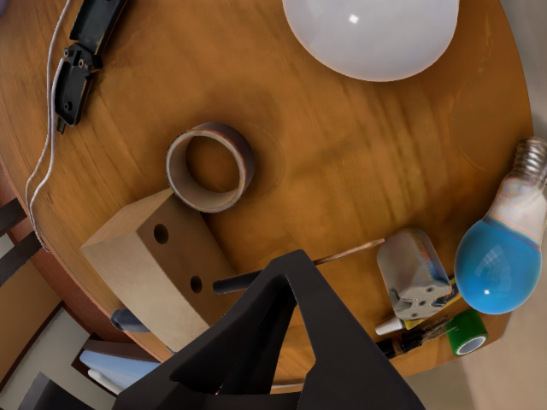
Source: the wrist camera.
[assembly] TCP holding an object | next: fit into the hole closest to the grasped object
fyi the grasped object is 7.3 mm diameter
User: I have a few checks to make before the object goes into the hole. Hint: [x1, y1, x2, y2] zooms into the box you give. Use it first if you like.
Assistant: [160, 220, 300, 360]
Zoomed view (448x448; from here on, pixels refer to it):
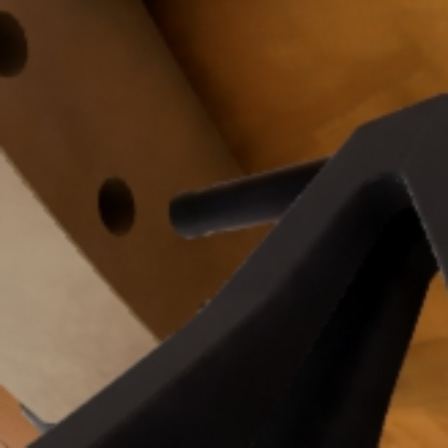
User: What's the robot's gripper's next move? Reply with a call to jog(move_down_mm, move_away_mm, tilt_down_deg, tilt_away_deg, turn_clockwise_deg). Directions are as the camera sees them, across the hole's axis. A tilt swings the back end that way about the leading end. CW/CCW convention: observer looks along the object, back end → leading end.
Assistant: jog(-2.6, 1.9, 4, 12, 0)
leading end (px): (183, 215)
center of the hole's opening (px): (117, 206)
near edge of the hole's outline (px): (98, 208)
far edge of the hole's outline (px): (135, 204)
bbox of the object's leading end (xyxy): [165, 192, 200, 239]
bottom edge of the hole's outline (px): (121, 236)
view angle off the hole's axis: 52°
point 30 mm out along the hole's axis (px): (278, 186)
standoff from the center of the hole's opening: 14.1 mm
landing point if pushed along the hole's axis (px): (112, 222)
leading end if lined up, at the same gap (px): (187, 198)
